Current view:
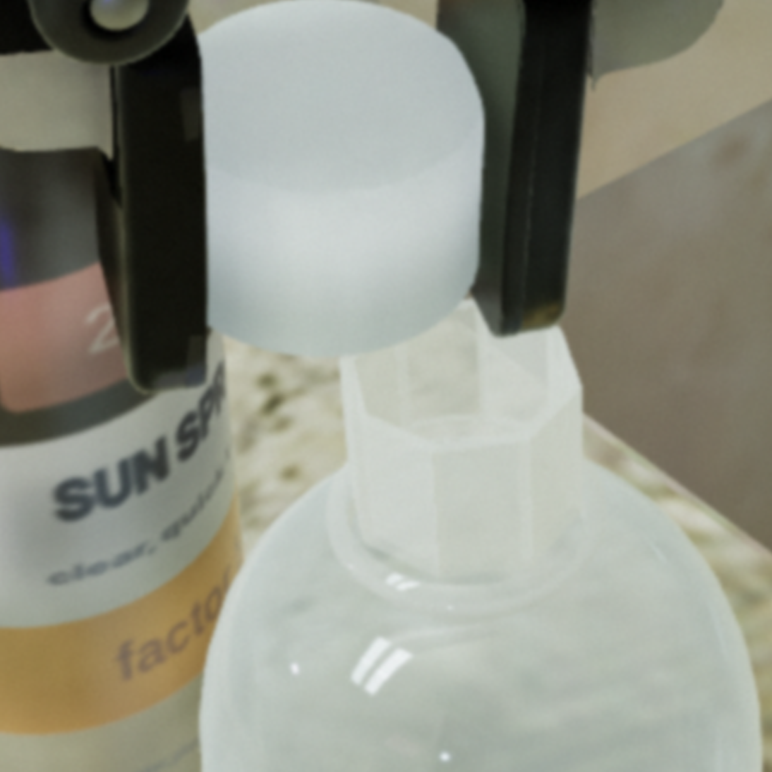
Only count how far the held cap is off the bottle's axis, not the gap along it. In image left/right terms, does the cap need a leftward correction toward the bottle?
No
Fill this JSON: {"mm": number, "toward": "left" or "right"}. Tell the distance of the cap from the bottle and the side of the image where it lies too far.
{"mm": 12, "toward": "left"}
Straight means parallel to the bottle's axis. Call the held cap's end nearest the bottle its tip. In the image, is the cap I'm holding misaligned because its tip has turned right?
No
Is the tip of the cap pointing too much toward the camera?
No
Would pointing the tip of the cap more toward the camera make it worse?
No
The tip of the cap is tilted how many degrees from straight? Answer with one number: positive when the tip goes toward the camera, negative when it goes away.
-4°
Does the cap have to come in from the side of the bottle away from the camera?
No
